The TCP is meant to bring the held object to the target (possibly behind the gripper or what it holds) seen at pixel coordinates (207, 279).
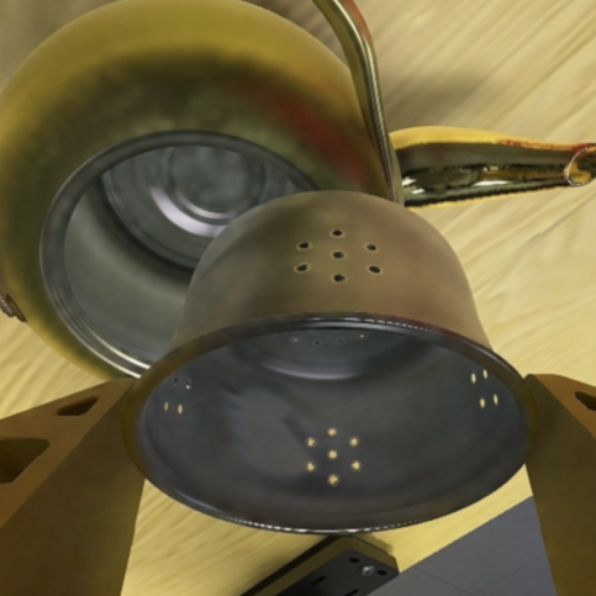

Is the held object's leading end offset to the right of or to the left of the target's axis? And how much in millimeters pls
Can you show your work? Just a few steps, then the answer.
Leading end at (328, 296), target at (207, 279)
Gap along the axis ≈ 15.8 mm
Pushed straight in, it lands at (319, 265)
Its miss has a component of 113.2 px to the right
Scale that way ≈ 3.67 px/mm
Offset = 113.2 / 3.67 = 30.8 mm
Answer: 30.8 mm right

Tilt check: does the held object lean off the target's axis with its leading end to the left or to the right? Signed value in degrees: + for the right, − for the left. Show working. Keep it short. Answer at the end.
Leading end at (328, 296)
30 mm back along its center line: (331, 398)
If it were straight, that would be at (353, 379)
The difference has a component of 21.7 px to the left
At about 4.95 px/mm, that's 21.7 / 4.95 = 4.4 mm
Its rear end leans asin(4.4 / 30) = 8° that way, so its leading end points to the right
Answer: +8

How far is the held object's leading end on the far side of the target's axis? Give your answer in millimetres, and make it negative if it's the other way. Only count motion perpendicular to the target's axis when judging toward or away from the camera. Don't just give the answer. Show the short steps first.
Leading end at (328, 296), target at (207, 279)
Gap along the axis ≈ 15.8 mm
Pushed straight in, it lands at (319, 265)
Its miss has a component of 4.6 px nearer to the camera
Scale that way ≈ 3.14 px/mm
Offset = 4.6 / 3.14 = 1.5 mm
Answer: -1.5

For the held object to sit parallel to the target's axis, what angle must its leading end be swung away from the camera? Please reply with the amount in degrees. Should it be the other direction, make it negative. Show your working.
If it were straight, the held object would be seen about 35° from end-on
It's seen about 44° from end-on
Its rear end leans 44 - 35 = 9° further from the camera, so its leading end points nearer to the camera
Answer: +9
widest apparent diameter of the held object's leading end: 245 px
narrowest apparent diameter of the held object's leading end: 179 px
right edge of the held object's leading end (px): (448, 297)
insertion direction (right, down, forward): [-0.16, -0.53, 0.83]
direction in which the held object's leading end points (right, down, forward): [-0.01, -0.68, 0.74]
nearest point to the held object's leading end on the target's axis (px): (203, 313)
